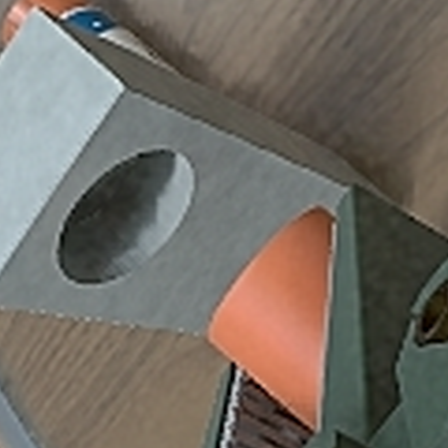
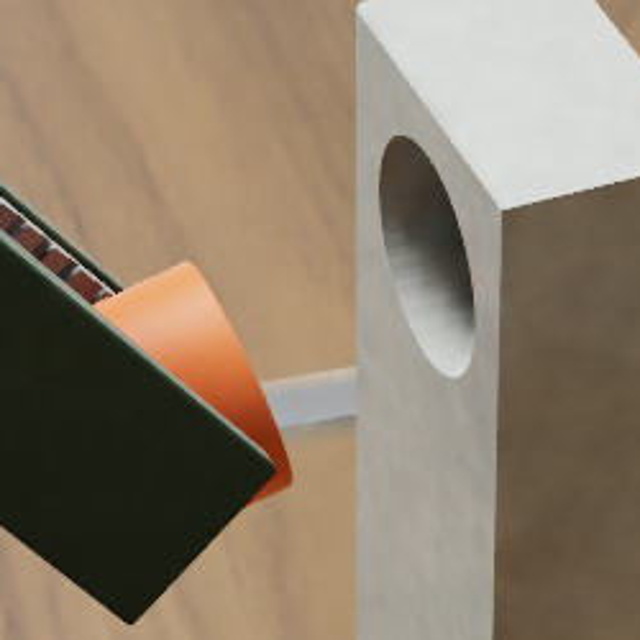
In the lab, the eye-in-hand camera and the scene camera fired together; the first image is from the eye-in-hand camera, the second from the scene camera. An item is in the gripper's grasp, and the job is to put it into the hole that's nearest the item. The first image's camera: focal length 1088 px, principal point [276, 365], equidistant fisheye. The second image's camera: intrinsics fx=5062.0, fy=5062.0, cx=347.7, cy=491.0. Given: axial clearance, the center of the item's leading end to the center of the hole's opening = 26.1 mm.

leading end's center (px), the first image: [266, 274]
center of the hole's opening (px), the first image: [127, 219]
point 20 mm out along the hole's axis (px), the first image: [200, 293]
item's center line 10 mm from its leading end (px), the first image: [315, 315]
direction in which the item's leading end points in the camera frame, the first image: [-0.75, -0.65, 0.16]
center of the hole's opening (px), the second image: [426, 256]
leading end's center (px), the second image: [239, 373]
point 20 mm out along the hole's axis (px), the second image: [261, 297]
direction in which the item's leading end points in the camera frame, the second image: [0.90, -0.42, 0.12]
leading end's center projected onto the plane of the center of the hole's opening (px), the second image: [457, 318]
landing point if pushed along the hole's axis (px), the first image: [166, 178]

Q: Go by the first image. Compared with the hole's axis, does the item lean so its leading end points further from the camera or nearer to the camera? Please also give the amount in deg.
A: nearer, 14°

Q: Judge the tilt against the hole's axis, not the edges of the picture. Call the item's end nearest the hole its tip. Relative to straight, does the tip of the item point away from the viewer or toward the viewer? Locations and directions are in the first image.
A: toward
